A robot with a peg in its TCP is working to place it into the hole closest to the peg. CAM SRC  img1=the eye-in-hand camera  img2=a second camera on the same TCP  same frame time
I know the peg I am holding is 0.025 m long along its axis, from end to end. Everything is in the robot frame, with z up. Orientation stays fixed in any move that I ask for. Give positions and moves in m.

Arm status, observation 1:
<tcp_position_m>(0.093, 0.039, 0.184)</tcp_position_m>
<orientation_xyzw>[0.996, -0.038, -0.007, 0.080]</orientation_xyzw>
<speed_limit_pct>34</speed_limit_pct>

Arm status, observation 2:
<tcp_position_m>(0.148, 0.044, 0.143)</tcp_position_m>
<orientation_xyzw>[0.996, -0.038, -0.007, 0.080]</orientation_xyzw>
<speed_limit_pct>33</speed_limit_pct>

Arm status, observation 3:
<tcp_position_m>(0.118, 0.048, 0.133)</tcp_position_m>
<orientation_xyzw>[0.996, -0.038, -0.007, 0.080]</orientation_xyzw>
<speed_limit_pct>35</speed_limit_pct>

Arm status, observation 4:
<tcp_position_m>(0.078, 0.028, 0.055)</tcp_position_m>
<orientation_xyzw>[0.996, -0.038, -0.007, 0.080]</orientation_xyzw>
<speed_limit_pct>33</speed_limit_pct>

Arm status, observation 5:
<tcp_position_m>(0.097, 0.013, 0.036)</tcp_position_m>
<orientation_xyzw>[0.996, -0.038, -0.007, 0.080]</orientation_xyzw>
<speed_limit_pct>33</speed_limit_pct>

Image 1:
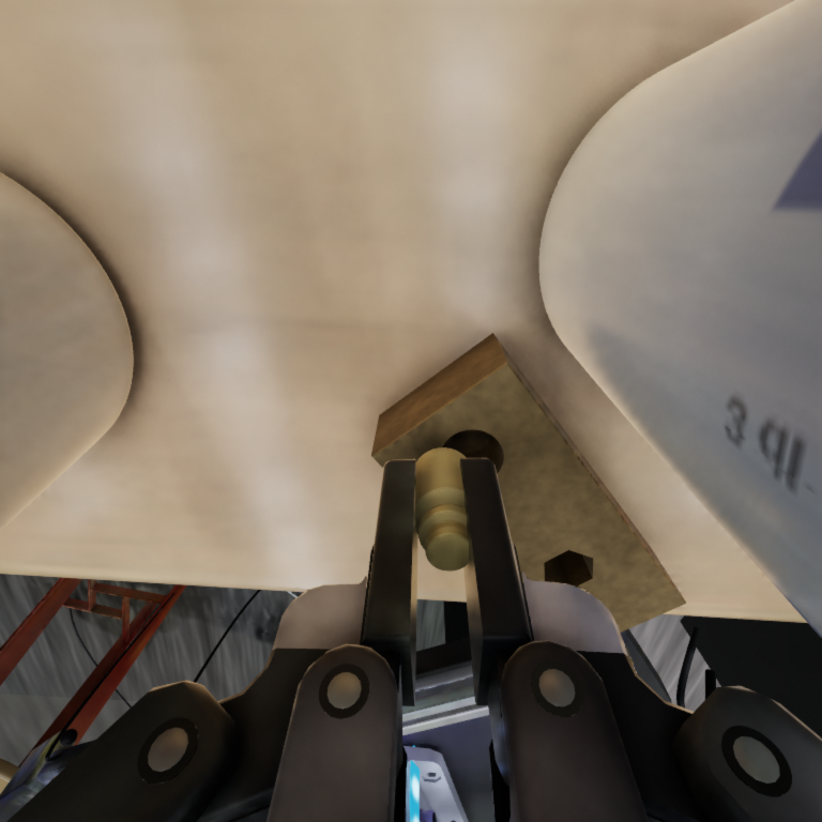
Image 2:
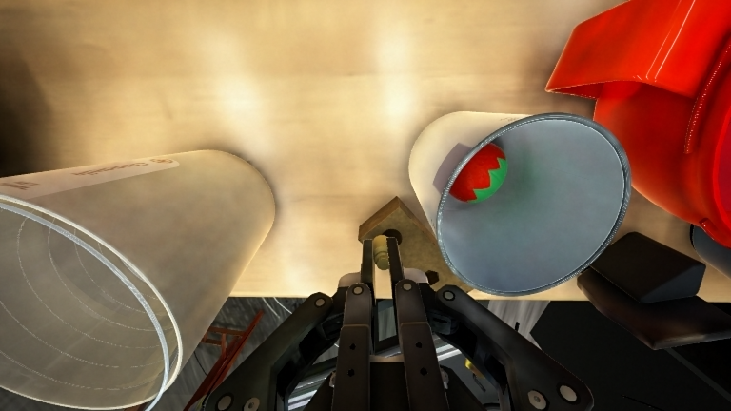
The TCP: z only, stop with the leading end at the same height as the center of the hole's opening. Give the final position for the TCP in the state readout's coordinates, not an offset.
(0.097, 0.013, 0.028)
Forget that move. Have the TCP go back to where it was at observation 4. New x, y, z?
(0.078, 0.028, 0.055)
